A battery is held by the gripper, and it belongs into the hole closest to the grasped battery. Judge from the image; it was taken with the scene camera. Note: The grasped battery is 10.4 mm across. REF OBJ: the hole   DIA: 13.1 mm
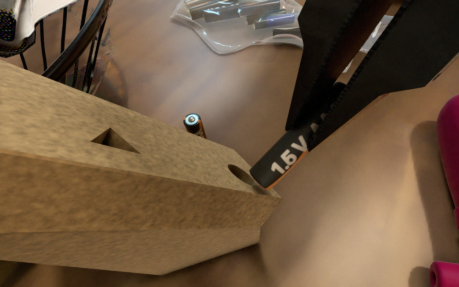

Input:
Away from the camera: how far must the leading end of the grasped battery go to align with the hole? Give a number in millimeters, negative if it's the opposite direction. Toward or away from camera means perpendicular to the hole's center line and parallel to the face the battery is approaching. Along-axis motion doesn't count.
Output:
+3.8
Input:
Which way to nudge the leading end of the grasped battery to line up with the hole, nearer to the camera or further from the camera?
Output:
Further
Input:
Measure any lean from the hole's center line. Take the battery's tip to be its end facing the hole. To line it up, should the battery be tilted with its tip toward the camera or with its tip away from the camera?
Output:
Tilt it 4° with its tip away from the camera.
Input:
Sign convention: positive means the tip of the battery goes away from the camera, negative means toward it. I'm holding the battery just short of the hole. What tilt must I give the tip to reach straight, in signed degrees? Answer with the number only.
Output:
4
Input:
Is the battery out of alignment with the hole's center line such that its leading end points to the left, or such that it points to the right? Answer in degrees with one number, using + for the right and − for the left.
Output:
-8
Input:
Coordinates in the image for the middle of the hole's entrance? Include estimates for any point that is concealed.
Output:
(241, 174)
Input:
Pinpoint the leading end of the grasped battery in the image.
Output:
(258, 181)
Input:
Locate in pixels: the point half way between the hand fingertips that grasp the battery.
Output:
(297, 144)
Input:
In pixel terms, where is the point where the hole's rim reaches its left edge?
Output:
(228, 164)
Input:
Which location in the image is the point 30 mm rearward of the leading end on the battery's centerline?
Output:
(317, 120)
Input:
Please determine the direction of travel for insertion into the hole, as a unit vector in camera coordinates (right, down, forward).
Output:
[-0.55, 0.81, 0.20]
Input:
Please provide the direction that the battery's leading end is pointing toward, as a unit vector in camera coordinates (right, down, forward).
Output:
[-0.67, 0.72, 0.16]
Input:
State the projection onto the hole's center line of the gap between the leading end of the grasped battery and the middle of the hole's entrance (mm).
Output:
2.9 mm
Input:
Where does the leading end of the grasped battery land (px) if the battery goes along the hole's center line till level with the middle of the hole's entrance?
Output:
(253, 187)
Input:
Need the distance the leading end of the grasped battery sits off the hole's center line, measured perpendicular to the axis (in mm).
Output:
7.5 mm
